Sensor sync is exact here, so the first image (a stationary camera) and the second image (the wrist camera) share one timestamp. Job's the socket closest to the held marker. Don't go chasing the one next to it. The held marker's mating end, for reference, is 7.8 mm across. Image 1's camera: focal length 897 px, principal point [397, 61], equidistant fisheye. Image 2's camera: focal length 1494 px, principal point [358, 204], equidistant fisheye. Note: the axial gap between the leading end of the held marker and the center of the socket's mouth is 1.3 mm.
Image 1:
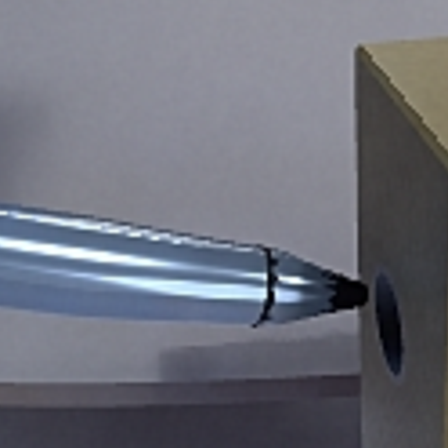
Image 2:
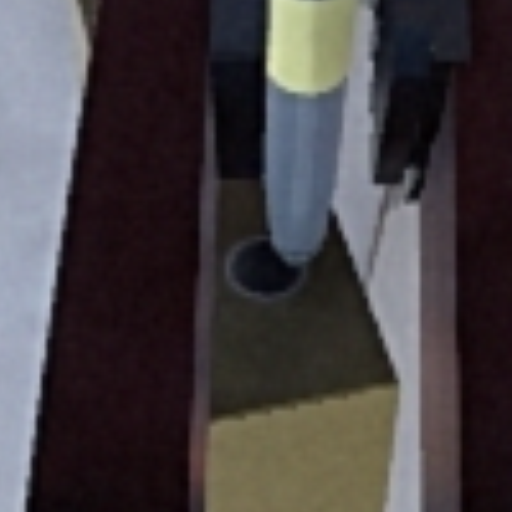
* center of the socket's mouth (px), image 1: [388, 324]
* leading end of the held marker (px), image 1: [364, 294]
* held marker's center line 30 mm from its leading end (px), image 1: [31, 259]
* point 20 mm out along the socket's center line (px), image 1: [163, 354]
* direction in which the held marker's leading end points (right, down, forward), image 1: [0.90, 0.17, 0.40]
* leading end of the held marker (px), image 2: [295, 261]
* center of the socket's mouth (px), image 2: [266, 267]
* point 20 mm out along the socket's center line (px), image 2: [266, 161]
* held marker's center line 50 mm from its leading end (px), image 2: [307, 63]
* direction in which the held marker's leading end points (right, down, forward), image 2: [-0.06, 0.43, 0.90]
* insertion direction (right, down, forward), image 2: [-0.05, 0.68, 0.73]
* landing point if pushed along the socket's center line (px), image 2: [295, 267]
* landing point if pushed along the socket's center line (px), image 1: [377, 293]
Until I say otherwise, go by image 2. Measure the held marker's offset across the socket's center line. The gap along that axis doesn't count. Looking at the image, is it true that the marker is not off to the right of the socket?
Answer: No
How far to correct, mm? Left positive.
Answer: 3.8 mm
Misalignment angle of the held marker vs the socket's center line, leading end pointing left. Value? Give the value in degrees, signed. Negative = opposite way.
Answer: 0.4
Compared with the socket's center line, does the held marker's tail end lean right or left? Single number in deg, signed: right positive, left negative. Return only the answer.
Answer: 0.4
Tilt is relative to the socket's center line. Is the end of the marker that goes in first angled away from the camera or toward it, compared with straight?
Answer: away
